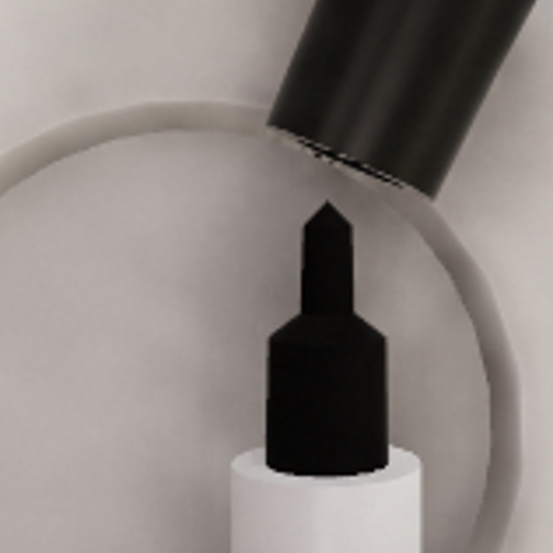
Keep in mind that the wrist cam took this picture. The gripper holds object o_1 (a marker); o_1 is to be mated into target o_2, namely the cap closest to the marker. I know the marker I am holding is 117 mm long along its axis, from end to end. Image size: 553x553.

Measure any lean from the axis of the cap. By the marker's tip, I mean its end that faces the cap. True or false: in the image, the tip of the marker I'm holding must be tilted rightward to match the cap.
True

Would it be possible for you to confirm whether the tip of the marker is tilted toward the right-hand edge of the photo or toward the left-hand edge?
It is tilted toward the left-hand edge.
